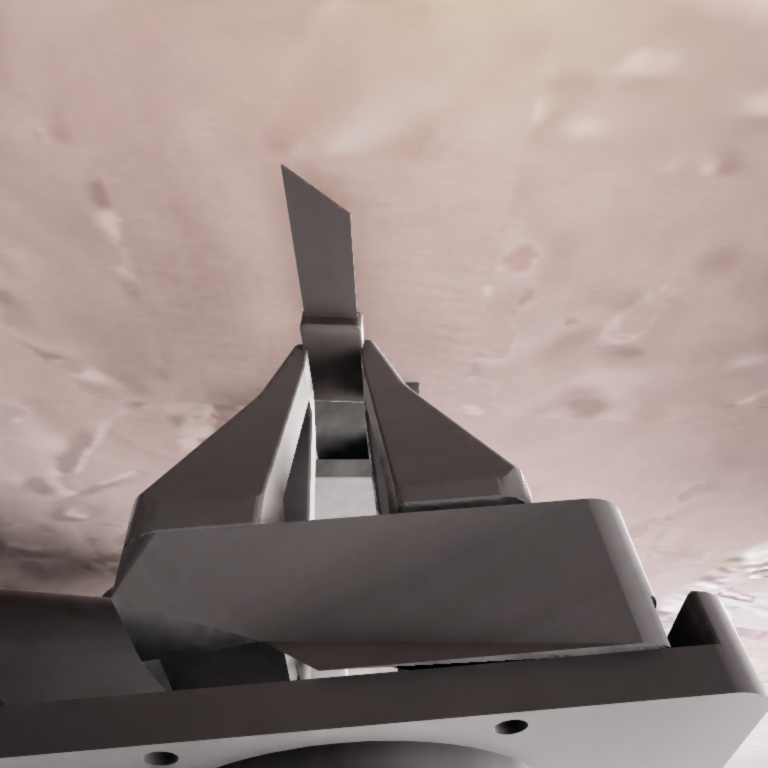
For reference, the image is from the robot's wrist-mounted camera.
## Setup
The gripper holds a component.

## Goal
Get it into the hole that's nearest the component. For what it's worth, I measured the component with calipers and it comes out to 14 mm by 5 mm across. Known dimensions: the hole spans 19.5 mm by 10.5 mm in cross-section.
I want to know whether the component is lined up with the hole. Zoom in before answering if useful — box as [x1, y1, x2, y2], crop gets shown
[180, 260, 440, 520]
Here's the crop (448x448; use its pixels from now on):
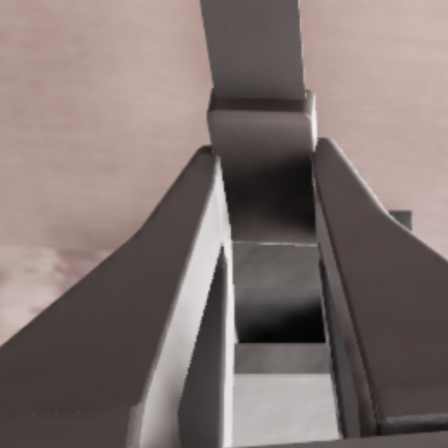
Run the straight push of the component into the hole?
Not yet. Turn the component 2.5° anticlockwise, as seen from its rear end. Shift the component 3.2 mm nearer to the camera. Then push it straight in.
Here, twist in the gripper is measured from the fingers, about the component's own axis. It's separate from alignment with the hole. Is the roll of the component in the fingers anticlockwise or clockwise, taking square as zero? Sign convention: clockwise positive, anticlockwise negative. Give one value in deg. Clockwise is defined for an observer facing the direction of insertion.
7.6
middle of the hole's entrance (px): (286, 315)
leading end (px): (275, 233)
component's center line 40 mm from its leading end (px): (253, 44)
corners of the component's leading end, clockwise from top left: (231, 218), (322, 221), (320, 248), (227, 244)
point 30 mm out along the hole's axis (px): (273, 203)
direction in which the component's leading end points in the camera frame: [0.02, 0.60, 0.80]
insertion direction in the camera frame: [0.02, 0.60, 0.80]
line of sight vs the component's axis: 36.4°
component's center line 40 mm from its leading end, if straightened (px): (253, 45)
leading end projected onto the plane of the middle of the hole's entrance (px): (282, 299)
